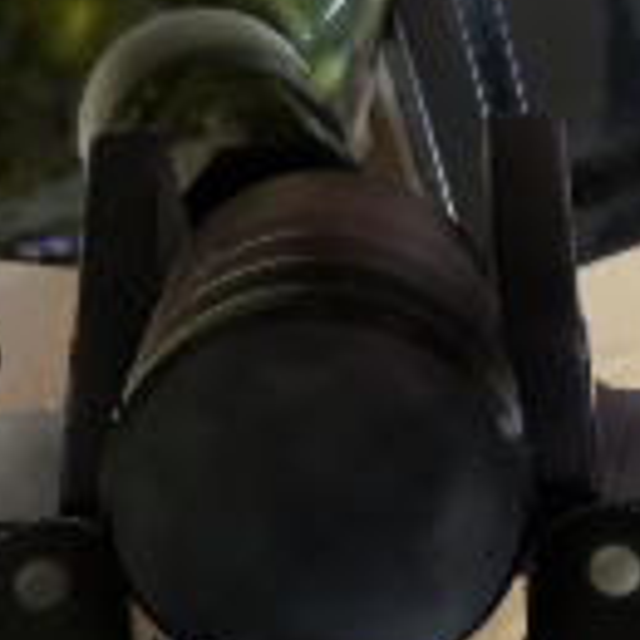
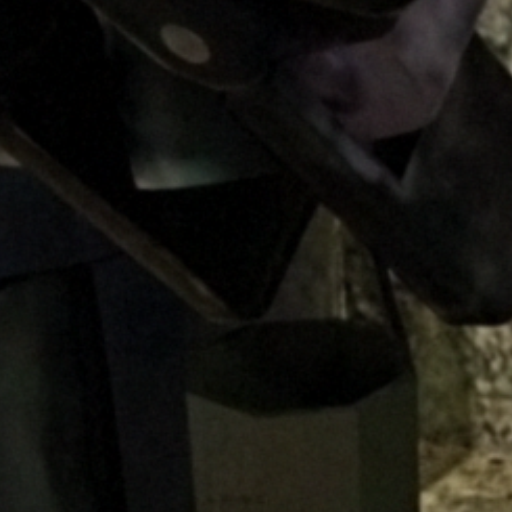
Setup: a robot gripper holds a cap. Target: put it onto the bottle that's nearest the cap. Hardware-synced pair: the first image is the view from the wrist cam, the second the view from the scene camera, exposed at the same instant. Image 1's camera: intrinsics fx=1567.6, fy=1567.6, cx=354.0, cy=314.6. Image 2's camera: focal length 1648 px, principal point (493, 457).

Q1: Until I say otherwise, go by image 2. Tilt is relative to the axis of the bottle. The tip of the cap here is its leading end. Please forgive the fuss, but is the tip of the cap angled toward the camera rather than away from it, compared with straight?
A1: Yes

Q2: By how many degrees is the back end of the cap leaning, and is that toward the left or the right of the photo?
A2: 10°, toward the left.
